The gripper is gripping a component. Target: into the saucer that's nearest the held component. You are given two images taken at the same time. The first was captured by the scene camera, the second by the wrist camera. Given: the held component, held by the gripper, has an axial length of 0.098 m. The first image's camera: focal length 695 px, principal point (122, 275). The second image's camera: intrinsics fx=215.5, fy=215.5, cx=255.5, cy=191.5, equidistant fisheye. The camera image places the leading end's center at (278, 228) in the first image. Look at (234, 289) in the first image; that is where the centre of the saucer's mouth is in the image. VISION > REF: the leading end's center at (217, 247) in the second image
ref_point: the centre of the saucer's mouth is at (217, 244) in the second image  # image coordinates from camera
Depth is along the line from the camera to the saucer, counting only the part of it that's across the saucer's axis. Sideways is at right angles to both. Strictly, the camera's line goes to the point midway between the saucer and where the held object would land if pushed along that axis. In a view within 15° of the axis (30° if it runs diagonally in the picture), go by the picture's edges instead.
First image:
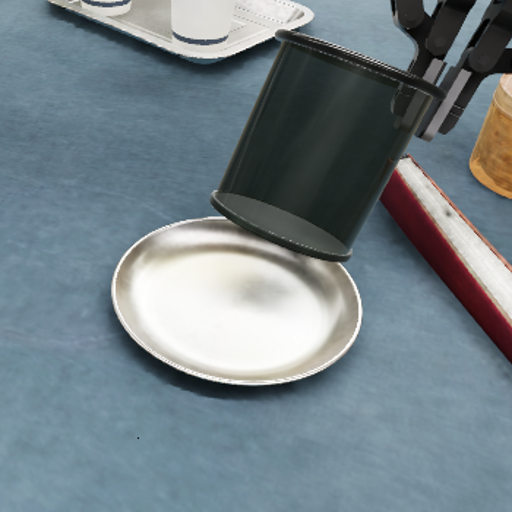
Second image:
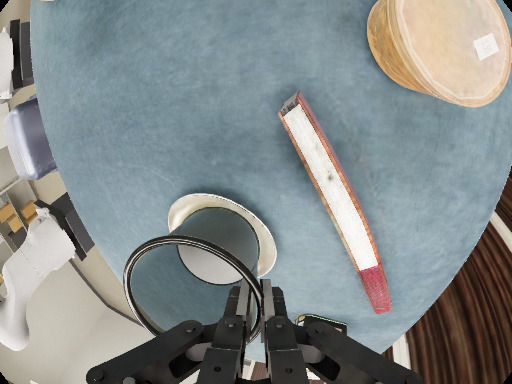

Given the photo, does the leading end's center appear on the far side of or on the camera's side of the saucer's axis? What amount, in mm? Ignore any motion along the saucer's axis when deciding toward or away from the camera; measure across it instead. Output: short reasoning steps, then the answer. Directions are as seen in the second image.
The second image: leading end at (217, 247), saucer at (217, 244)
The first image: leading end at (278, 228), saucer at (234, 289)
Let g be the gap along the axis, d the offset away from the second image's camera, and s the offset to the right in the second image
s ≈ 1.2 mm
In the second image it looks 3.2 mm out along the axis: 0.79 g + 0.62 d = 3.2
In the first image it looks 38.1 mm out along the axis: 0.76 g - 0.54 d - 0.36 s = 38.1
Solving: g = 28.5 mm, d = -31.2 mm
Answer: Camera's side, 31.2 mm

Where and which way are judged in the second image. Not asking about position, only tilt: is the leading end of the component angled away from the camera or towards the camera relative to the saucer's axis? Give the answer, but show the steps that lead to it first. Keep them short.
If it were straight, the component would be seen about 53° from end-on
It's seen about 26° from end-on
Its back end leans 53 - 26 = 27° towards the camera, so its leading end points away from the camera
Answer: Away
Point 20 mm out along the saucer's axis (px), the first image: (239, 262)
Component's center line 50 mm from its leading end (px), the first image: (317, 144)
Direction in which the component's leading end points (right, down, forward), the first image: [-0.35, 0.88, 0.33]
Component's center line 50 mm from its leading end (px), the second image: (204, 271)
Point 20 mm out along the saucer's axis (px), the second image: (211, 256)
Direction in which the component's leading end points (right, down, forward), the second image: [0.04, -0.13, 0.99]
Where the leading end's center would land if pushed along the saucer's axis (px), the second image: (227, 229)
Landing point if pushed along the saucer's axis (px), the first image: (270, 267)
